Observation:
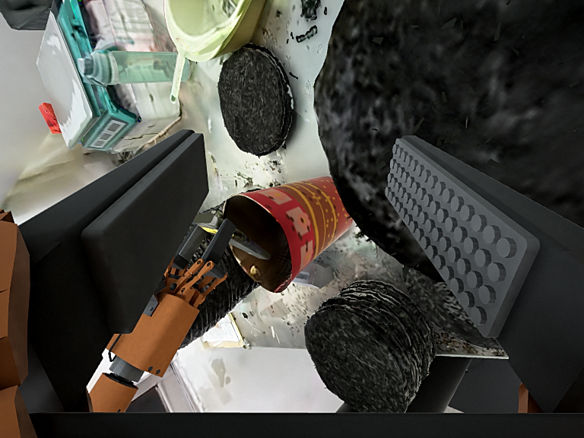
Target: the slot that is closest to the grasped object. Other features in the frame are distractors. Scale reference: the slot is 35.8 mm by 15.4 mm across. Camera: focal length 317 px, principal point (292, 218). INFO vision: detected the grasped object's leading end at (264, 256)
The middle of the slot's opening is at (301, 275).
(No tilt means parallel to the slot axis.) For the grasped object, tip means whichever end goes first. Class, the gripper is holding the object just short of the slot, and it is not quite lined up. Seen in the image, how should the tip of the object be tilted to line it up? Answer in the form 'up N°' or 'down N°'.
up 4°
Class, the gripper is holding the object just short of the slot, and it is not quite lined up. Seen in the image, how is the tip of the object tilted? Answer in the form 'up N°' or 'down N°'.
down 4°
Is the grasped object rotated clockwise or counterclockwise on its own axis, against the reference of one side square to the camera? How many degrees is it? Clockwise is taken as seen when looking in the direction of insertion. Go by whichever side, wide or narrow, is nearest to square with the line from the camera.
18 deg counterclockwise
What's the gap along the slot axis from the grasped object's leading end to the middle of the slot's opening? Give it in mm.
Hard to tell at this size: roughly 82 to 149 mm. A closer look would help.
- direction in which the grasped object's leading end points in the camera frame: [0.50, 0.44, 0.75]
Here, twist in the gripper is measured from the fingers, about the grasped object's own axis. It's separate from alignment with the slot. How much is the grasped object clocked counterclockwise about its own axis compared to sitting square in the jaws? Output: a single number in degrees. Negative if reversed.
1
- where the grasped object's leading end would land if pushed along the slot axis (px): (306, 276)
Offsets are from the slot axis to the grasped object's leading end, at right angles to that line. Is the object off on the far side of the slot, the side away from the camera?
No
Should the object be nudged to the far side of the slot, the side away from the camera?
Yes
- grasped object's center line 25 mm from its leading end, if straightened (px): (254, 251)
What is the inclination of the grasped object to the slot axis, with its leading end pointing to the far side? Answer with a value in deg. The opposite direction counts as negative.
4
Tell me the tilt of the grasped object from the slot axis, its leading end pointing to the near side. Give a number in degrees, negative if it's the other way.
-4
